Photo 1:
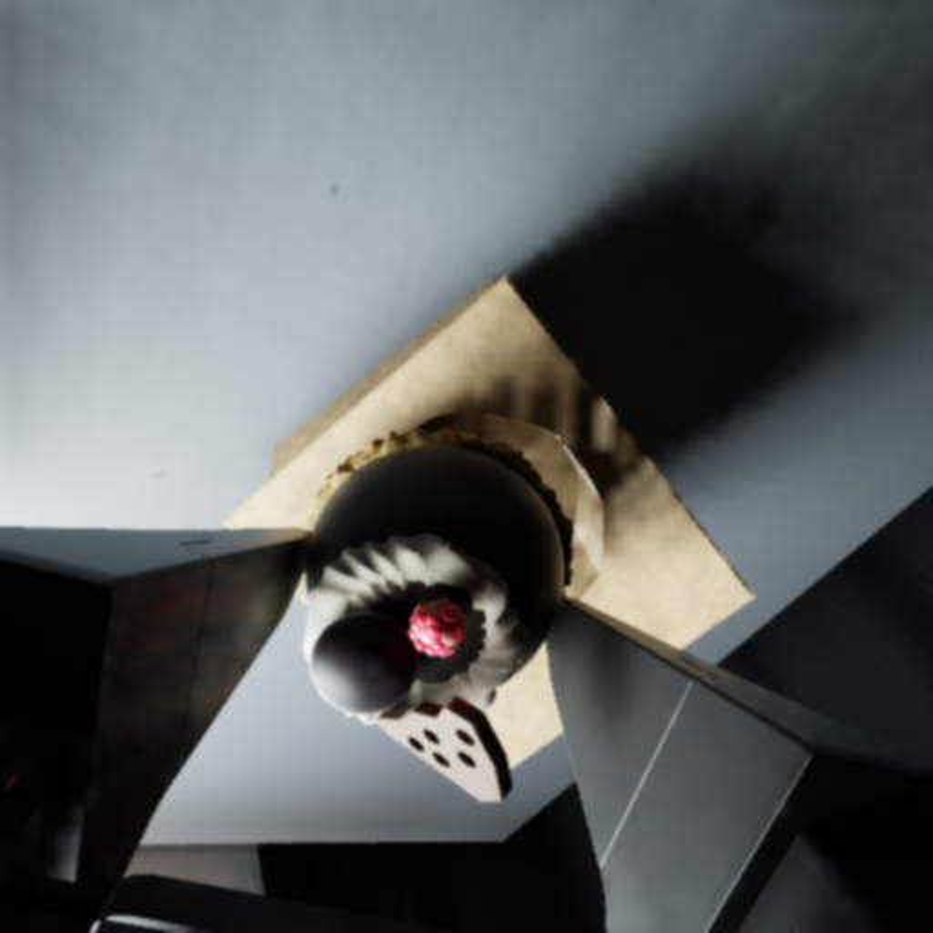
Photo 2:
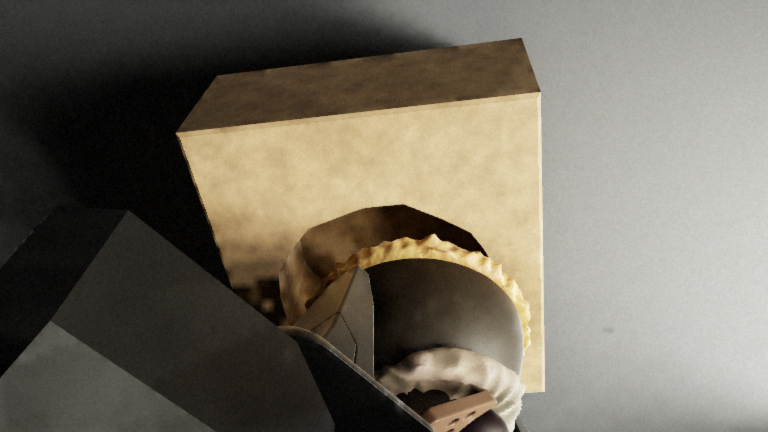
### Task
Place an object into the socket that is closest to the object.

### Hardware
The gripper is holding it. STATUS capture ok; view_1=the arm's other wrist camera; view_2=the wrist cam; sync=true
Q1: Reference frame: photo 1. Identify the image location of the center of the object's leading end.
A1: (438, 556)
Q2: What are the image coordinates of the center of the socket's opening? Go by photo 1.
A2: (476, 542)
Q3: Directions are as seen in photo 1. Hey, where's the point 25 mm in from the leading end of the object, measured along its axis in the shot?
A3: (433, 610)
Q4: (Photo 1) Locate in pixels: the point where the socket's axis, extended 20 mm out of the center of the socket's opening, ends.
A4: (479, 576)
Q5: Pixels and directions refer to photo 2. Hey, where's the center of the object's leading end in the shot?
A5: (417, 323)
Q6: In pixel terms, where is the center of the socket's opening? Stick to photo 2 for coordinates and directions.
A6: (389, 298)
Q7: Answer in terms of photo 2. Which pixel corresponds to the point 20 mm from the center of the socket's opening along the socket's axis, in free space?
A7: (385, 348)
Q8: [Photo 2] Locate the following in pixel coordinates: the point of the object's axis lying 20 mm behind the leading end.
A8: (419, 374)
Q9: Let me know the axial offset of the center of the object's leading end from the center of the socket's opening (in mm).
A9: 5.8
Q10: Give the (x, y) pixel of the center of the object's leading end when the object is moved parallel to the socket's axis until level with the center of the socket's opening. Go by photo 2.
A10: (418, 309)
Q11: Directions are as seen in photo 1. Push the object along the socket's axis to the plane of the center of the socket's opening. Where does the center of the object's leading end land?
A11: (439, 546)
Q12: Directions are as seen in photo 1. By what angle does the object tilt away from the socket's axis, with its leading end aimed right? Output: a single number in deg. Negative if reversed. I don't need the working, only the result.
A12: +1.2
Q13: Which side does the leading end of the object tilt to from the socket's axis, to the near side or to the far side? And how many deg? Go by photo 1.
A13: 2.2° to the near side
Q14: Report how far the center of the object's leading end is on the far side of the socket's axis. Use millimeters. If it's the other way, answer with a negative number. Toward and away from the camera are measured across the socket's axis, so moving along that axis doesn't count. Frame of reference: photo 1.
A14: +1.1
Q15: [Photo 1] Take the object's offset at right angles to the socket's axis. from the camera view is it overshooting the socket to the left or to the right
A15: to the left
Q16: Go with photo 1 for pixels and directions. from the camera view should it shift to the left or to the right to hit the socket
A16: to the right
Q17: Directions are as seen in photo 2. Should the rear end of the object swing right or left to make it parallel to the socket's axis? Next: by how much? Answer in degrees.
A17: 2.1° left
